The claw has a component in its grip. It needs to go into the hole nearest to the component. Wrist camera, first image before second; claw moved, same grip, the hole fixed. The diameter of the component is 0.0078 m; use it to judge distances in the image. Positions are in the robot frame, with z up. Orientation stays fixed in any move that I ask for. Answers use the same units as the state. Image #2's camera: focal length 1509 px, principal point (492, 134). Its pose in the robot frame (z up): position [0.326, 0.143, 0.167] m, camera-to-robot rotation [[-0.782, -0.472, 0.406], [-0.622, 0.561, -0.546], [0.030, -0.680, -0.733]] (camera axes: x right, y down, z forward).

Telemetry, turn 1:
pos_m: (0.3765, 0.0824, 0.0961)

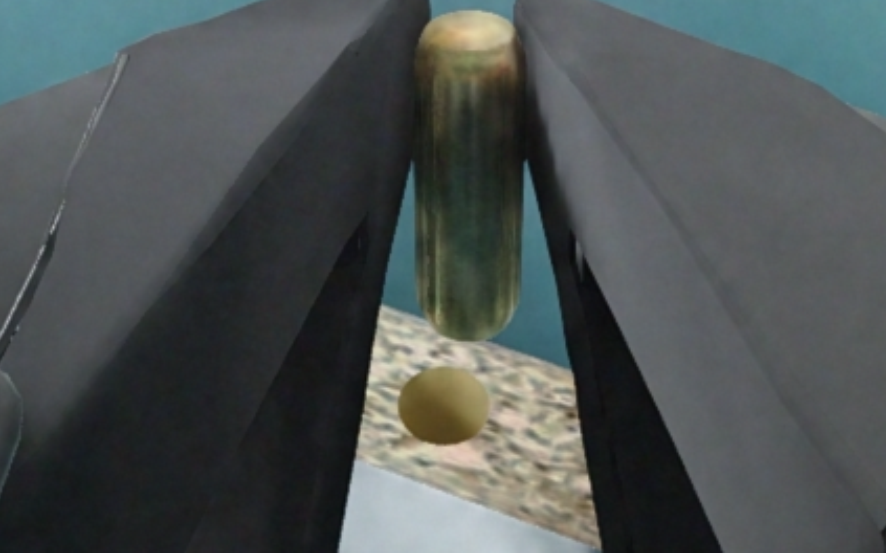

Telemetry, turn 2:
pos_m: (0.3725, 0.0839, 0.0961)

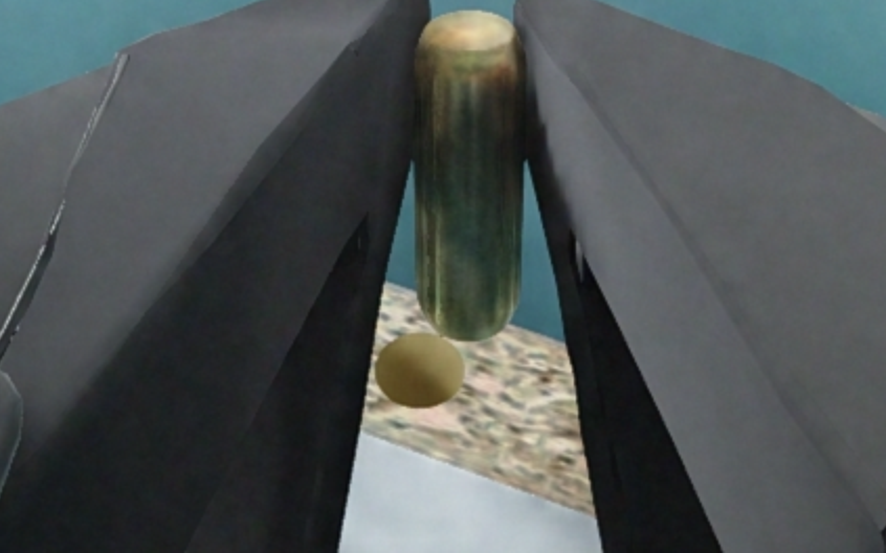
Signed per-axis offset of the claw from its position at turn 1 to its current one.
(-0.0040, 0.0015, 0.0000)
